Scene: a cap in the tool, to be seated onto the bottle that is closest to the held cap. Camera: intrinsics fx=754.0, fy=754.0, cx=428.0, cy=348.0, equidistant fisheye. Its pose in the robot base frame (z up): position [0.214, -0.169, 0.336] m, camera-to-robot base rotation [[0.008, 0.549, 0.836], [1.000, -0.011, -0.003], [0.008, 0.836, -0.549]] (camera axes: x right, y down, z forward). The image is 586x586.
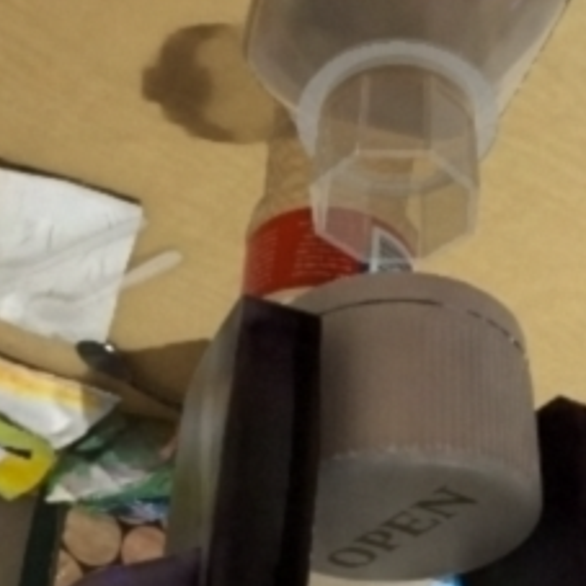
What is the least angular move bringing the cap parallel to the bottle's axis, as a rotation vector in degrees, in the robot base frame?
[3, 6, 0]
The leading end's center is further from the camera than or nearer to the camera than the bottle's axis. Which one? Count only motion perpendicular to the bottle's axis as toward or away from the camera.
Nearer
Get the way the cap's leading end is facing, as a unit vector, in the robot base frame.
[0.10, -0.05, -0.99]
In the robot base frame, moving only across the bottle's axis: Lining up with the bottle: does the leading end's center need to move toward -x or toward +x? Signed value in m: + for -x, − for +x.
-0.006
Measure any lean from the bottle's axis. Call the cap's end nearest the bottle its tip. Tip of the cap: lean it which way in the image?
Right
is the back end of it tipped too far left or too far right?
right
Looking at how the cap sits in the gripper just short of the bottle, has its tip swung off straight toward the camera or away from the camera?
Its tip has swung 6° away from the camera.
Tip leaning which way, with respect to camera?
Away from the camera.
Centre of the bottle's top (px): [395, 211]
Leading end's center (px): [391, 364]
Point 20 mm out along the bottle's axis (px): [392, 323]
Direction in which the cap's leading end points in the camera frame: [-0.06, -0.78, 0.63]
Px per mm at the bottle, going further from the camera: 4.7
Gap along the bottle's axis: 0.030 m
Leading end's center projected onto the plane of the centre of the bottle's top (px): [396, 183]
